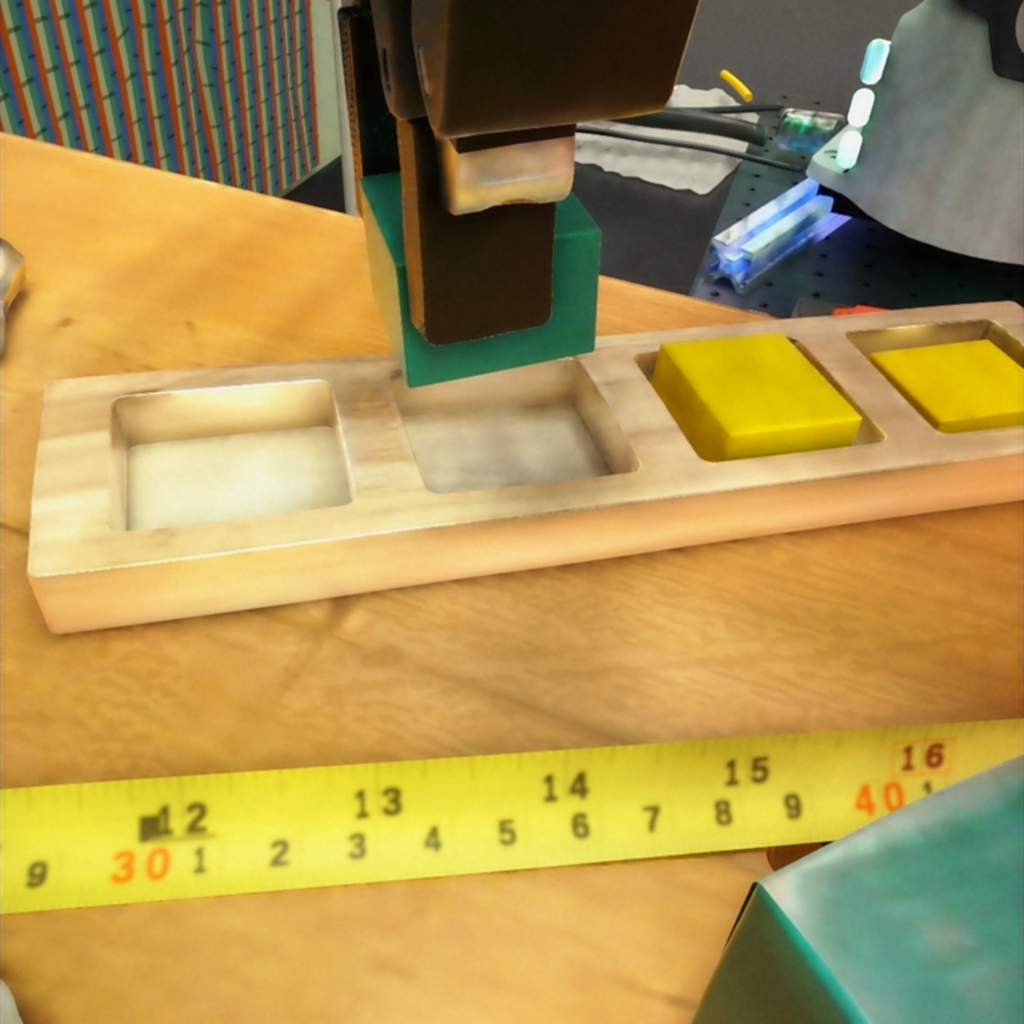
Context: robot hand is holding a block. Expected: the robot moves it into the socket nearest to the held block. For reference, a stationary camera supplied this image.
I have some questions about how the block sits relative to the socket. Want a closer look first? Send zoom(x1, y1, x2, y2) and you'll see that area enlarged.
zoom(180, 120, 740, 680)
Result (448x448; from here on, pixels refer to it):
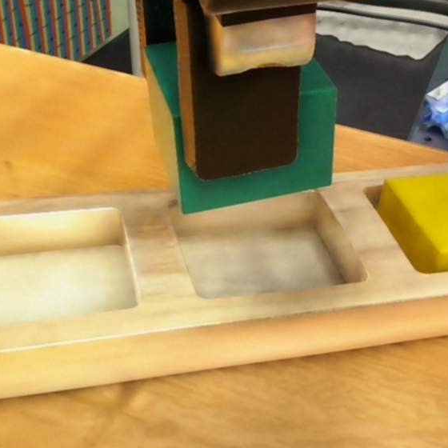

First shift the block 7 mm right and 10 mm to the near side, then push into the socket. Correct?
Not yet. Tilt the block's top 5° right and 4° to the far side, pivoting on its leading end. Then make that move, and slide it straight in.
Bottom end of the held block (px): (239, 162)
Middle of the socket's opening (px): (264, 240)
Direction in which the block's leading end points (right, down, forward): [0.02, 0.72, 0.70]
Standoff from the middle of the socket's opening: 14 mm
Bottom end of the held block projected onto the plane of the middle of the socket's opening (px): (236, 214)
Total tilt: 7°
